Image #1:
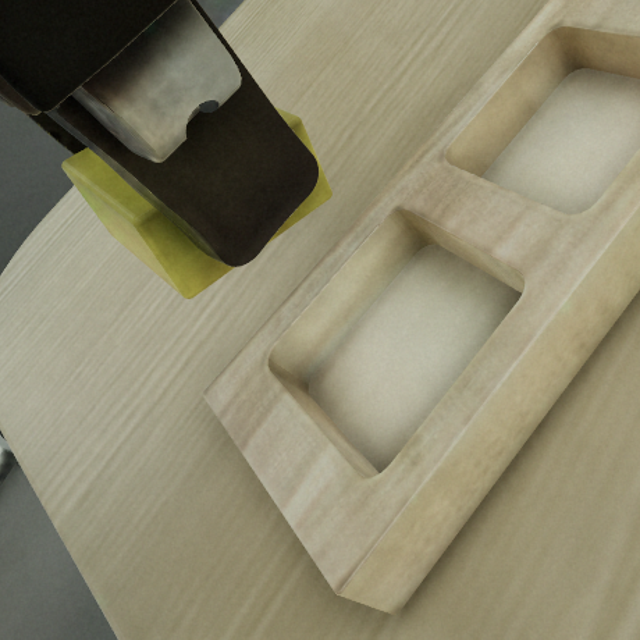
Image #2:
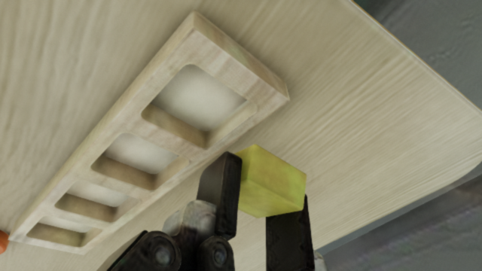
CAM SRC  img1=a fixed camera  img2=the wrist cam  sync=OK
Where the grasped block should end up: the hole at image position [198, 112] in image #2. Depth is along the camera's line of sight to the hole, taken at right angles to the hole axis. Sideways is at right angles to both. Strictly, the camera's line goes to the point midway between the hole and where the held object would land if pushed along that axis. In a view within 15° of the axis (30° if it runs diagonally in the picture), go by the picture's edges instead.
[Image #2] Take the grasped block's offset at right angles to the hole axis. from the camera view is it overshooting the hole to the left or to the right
to the right

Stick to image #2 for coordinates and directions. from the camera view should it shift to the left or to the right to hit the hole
to the left

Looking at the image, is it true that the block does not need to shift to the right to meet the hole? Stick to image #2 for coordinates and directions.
Yes

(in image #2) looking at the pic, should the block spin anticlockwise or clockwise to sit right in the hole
clockwise

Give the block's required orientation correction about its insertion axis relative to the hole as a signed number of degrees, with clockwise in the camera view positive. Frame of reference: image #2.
6°

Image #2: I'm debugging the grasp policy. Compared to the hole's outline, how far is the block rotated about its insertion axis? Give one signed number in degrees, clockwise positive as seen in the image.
-6°

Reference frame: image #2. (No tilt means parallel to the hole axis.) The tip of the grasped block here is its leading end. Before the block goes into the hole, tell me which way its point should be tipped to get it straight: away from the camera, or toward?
Away

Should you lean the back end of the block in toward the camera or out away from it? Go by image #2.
toward

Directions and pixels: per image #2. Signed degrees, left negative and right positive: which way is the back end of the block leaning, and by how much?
-16°

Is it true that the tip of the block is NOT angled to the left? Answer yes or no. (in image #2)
yes

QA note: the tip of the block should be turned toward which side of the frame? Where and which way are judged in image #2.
Left

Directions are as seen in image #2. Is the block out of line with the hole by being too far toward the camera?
No

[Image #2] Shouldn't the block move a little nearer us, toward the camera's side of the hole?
Yes
